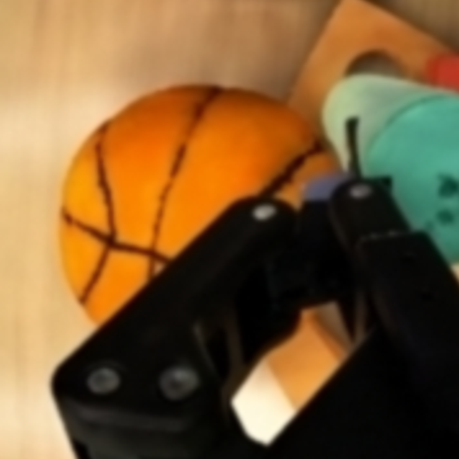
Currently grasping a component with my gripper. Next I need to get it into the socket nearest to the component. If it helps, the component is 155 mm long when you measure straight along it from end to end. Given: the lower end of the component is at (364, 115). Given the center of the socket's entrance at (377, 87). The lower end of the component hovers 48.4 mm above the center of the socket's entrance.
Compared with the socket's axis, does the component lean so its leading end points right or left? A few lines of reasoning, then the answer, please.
Leading end at (364, 115)
50 mm back along its center line: (379, 126)
If it were straight, that would be at (373, 121)
The difference has a component of 6.6 px right
At about 2.69 px/mm, that's 6.6 / 2.69 = 2.5 mm
Its tail end leans asin(2.5 / 50) = 3° that way, so its leading end points left
=> Left

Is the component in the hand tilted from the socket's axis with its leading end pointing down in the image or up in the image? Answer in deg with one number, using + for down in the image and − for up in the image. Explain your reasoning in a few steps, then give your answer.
Leading end at (364, 115)
50 mm back along its center line: (379, 126)
If it were straight, that would be at (373, 121)
The difference has a component of 5.9 px down in the image
At about 2.7 px/mm, that's 5.9 / 2.7 = 2.2 mm
Its tail end leans asin(2.2 / 50) = 3° that way, so its leading end points up in the image
=> -3

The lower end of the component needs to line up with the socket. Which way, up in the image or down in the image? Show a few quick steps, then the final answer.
Leading end at (364, 115), socket at (377, 87)
Gap along the axis ≈ 48.4 mm
Pushed straight in, it lands at (358, 111)
Its miss has a component of 24.4 px down in the image
Scale that way ≈ 1.92 px/mm
Offset = 24.4 / 1.92 = 12.7 mm
=> Up
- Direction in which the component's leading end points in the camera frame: [-0.01, -0.06, 1.00]
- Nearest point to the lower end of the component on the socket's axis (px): (387, 86)
